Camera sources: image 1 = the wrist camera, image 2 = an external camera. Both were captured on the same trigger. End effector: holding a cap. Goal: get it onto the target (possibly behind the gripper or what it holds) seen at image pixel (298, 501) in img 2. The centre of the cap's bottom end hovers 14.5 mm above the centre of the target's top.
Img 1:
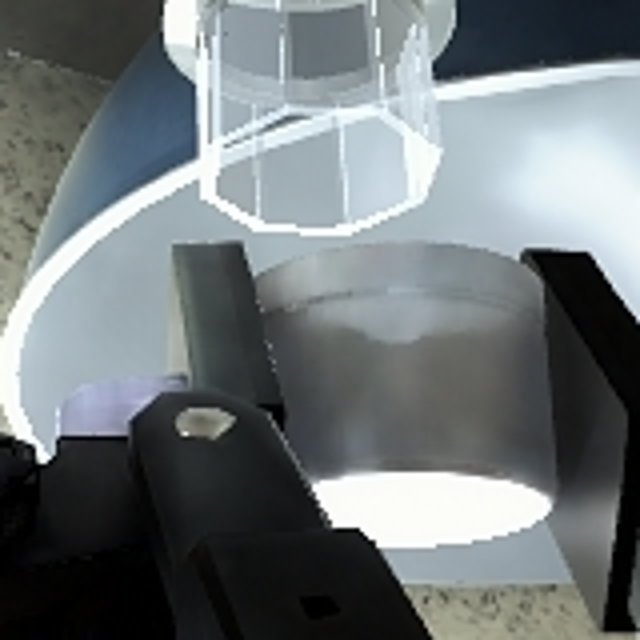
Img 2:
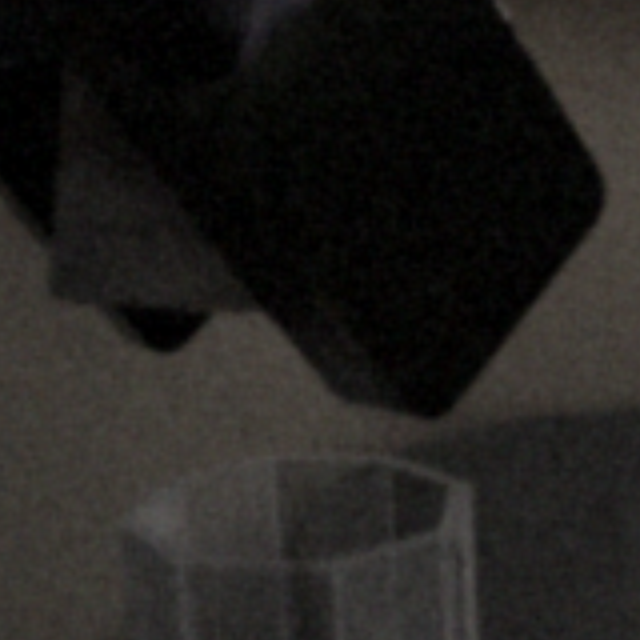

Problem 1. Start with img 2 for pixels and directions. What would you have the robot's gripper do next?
Swing the cap's tail end 5° left and 4° towards the camera, pivoting on its leading end. Shift the cap 2 mm right and 6 mm towards the camera. Then slide it straight on.
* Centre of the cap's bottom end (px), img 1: (385, 301)
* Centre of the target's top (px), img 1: (317, 174)
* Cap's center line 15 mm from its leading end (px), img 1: (395, 445)
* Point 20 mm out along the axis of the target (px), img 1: (329, 344)
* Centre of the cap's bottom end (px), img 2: (253, 300)
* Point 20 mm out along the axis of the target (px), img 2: (280, 232)
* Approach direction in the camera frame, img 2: [0.07, 0.99, 0.14]
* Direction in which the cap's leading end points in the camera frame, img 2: [-0.03, 1.00, 0.08]
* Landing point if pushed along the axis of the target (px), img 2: (265, 479)
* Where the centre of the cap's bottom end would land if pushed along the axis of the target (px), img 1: (374, 180)

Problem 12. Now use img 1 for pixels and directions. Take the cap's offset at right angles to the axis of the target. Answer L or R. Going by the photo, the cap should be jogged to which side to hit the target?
L

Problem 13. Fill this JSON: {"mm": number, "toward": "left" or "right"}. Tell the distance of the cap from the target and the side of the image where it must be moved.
{"mm": 6, "toward": "left"}

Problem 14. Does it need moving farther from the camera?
No.

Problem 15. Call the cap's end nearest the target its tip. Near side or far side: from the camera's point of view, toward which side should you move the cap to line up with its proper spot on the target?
Near side
